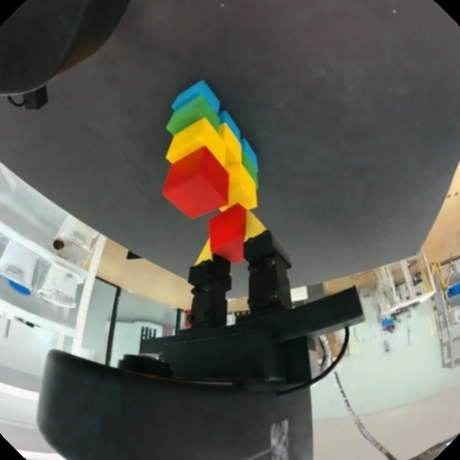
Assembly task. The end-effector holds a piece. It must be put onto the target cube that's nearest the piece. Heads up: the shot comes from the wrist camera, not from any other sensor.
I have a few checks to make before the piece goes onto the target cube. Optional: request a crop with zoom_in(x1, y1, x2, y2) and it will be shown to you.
zoom_in(180, 160, 290, 270)
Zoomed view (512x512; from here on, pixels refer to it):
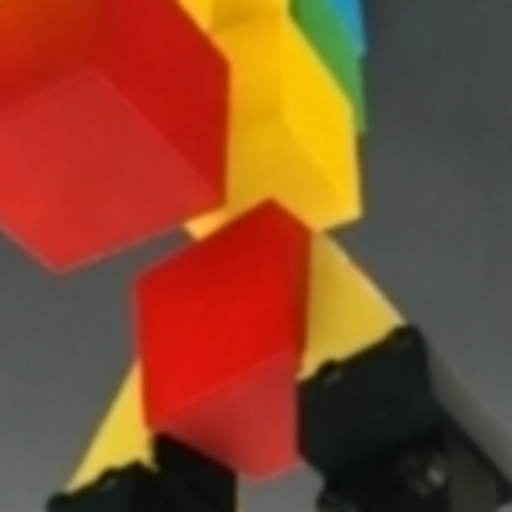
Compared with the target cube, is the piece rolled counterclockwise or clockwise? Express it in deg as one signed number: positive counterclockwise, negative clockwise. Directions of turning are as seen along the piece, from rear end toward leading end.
8
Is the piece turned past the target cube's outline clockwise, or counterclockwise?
counterclockwise
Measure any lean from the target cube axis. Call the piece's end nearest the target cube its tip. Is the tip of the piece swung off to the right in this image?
No.
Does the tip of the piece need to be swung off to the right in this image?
Yes.
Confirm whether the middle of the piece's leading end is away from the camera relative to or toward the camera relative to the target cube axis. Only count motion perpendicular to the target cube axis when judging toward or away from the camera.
Away
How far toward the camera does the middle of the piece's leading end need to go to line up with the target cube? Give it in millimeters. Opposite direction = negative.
4
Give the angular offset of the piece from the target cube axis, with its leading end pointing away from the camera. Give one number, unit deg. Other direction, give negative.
1
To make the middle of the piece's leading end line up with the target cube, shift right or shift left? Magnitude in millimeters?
1 mm left
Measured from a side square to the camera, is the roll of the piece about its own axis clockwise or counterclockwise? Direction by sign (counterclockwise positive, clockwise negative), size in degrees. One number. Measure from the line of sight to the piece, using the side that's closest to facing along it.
33
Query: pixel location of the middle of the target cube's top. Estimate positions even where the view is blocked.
[250, 197]
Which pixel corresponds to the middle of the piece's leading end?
[253, 275]
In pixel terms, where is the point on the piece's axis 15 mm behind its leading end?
[264, 347]
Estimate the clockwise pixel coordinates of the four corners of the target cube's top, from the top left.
[131, 176], [284, 115], [363, 218], [221, 266]
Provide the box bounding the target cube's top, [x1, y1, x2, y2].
[131, 115, 363, 266]
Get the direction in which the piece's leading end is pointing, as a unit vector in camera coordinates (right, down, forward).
[-0.10, -0.82, 0.57]
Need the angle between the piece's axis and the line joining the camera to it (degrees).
53
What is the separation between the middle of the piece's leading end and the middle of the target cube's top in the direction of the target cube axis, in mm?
14
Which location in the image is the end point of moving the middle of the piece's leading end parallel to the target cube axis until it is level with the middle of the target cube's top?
[254, 213]
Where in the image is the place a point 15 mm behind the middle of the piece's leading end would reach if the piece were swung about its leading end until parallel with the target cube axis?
[253, 348]
